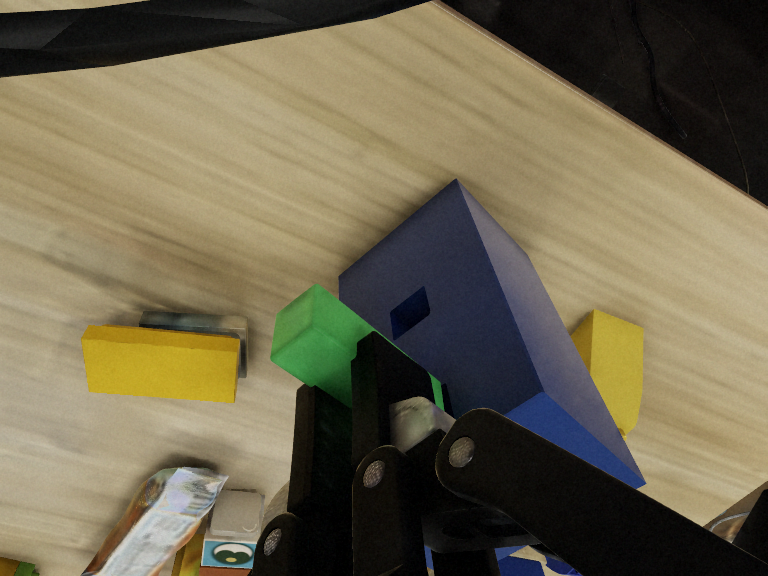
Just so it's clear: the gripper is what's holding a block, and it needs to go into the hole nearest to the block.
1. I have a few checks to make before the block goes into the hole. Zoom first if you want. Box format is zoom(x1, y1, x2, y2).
zoom(250, 270, 500, 520)
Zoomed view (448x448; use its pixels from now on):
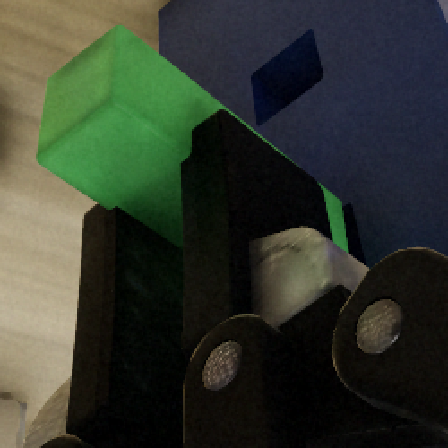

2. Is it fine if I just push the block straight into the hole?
No. Twist the block 5° anticlockwise, as seen from its tail end. Then guide it straight in.

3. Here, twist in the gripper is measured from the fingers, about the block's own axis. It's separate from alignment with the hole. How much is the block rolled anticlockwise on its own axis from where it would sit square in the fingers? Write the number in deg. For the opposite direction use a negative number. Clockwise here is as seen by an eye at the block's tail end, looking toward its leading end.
-5
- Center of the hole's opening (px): (318, 267)
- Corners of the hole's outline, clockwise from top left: (273, 254), (351, 200), (369, 281), (283, 336)
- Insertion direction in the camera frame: [0.68, 0.57, 0.46]
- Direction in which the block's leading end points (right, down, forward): [0.67, 0.57, 0.47]
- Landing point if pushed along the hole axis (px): (319, 268)
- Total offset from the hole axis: 0 mm
